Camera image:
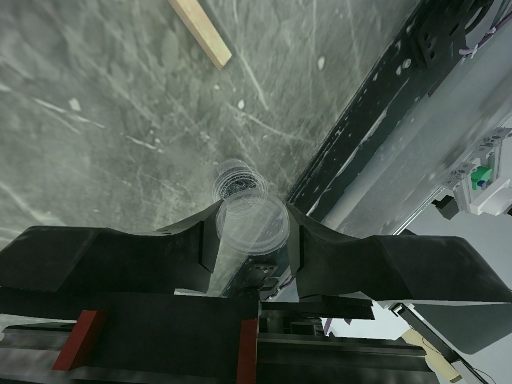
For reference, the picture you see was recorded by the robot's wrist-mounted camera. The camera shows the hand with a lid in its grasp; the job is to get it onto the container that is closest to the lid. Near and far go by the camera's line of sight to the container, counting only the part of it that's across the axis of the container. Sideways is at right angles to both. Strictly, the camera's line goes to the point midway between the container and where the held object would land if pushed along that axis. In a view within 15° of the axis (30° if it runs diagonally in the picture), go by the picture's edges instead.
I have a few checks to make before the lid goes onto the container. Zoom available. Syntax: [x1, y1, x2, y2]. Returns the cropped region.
[190, 140, 330, 280]
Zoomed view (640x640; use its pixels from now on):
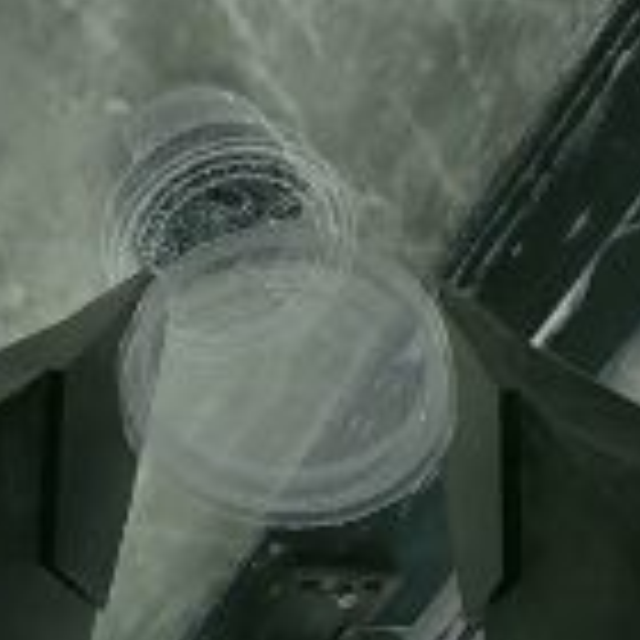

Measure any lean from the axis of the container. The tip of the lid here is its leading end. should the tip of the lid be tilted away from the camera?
no

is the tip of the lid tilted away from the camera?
yes

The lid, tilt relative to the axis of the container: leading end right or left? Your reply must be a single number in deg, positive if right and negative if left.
20.5
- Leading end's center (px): [288, 365]
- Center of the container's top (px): [240, 258]
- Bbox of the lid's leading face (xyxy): [130, 225, 449, 479]
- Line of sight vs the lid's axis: 38.6°
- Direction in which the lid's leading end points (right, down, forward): [0.05, -0.47, 0.88]
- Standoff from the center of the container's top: 0.0396 m
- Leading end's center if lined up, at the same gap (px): [298, 363]
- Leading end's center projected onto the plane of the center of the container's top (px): [231, 259]
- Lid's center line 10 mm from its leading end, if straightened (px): [307, 401]
